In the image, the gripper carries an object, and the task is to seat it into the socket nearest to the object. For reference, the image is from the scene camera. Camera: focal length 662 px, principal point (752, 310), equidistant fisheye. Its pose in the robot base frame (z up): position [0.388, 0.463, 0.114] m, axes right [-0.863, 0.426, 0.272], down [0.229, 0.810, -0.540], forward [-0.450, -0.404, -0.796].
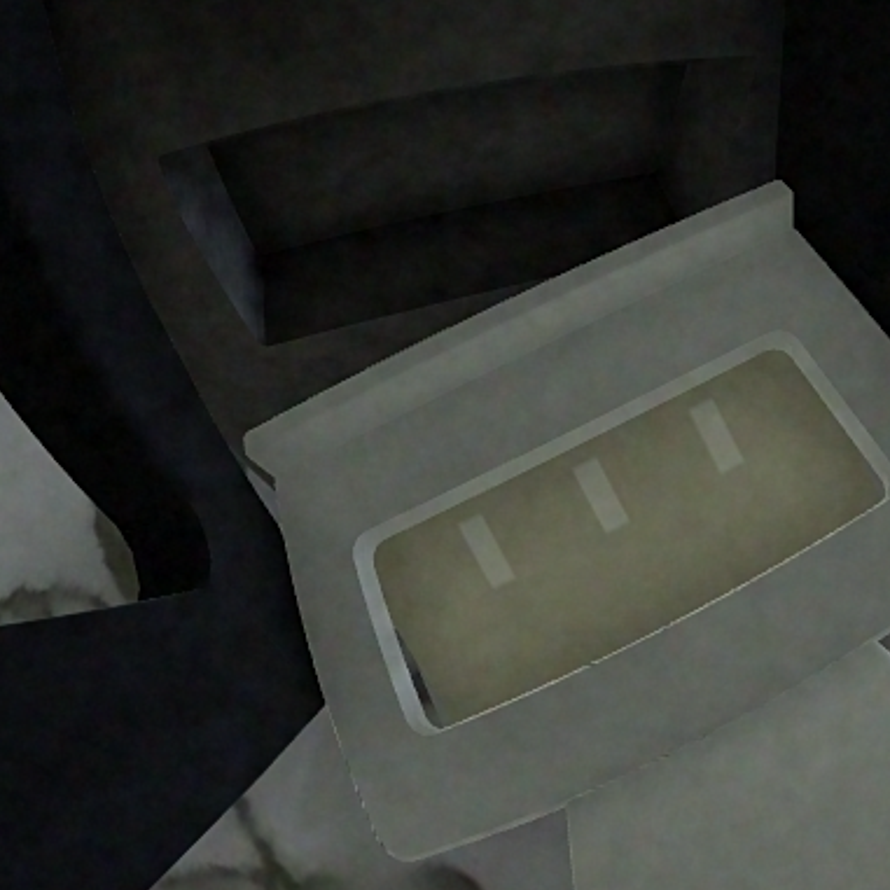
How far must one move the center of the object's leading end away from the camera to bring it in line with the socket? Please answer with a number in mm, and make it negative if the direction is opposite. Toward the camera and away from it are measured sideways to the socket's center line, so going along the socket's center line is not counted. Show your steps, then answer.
Leading end at (544, 379), socket at (475, 205)
Gap along the axis ≈ 16.3 mm
Pushed straight in, it lands at (500, 239)
Its miss has a component of 39.4 px away from the camera
Scale that way ≈ 6.58 px/mm
Offset = 39.4 / 6.58 = 6.0 mm
=> -6.0

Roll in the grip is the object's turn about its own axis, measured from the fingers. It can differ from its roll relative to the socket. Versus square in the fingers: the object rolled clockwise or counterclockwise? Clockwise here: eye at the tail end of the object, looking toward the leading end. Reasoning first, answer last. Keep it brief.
Across its leading end, its midline runs from (318, 491) to (779, 266)
Square in the fingers, that would run from (291, 466) to (774, 301)
So it's rolled about 12° counterclockwise
=> counterclockwise

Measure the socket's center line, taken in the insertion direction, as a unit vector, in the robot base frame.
[0.00, -1.00, 0.00]

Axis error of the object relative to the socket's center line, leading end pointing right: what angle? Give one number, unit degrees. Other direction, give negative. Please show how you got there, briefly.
Leading end at (544, 379)
30 mm back along its center line: (709, 696)
If it were straight, that would be at (680, 709)
The difference has a component of 28.8 px right
At about 13.48 px/mm, that's 28.8 / 13.48 = 2.1 mm
Its tail end leans asin(2.1 / 30) = 4° that way, so its leading end points left
=> -4

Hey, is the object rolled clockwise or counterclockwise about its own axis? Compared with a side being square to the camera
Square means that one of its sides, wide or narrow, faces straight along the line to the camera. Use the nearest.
counterclockwise

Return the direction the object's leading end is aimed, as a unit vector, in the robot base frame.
[0.05, -0.98, -0.17]

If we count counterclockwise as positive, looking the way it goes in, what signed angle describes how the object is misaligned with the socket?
14°

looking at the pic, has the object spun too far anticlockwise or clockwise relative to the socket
anticlockwise

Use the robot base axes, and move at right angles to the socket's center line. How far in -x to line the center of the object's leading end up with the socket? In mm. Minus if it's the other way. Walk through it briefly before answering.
Move right ≈ -1.5 mm, along [-0.99, 0.00, 0.14]
Move away from the camera ≈ -6.0 mm, along [-0.14, 0.00, -0.99]
x: -1.5 × -0.99 + -6.0 × -0.14 = 2.3 mm
=> -2.3

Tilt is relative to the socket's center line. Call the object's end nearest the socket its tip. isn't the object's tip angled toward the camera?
no

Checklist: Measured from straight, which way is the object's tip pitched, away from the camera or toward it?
The tip is pitched 9° away from the camera.
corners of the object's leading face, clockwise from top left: (239, 432), (781, 174), (778, 335), (380, 533)
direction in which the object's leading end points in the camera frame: [-0.51, -0.70, 0.51]
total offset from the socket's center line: 6.2 mm
